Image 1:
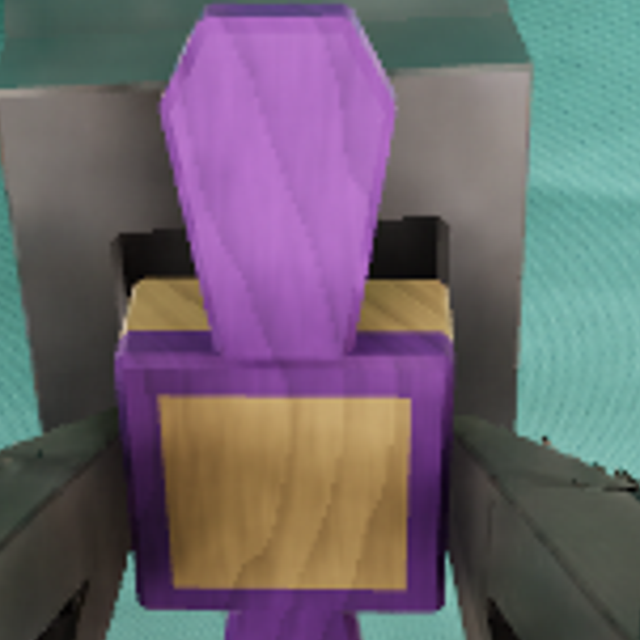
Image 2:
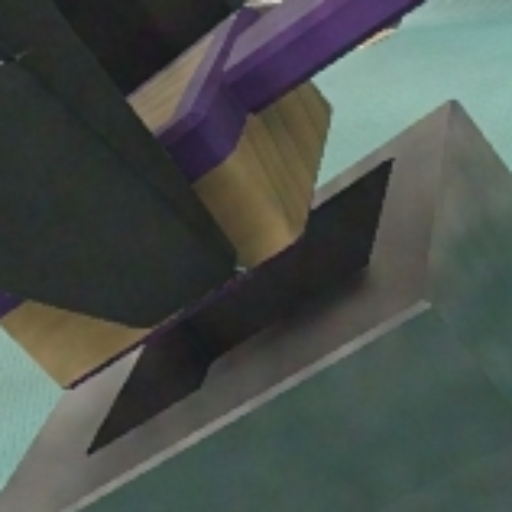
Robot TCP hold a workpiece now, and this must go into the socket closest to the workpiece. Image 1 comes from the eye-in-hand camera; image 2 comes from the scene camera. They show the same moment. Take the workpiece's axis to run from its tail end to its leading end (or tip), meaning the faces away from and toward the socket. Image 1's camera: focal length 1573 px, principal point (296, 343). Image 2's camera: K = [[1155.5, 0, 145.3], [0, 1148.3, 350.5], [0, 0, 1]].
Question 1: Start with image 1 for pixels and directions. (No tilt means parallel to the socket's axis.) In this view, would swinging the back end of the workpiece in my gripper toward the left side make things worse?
Yes
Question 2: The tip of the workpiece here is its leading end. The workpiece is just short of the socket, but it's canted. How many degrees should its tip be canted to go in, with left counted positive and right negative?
+5°
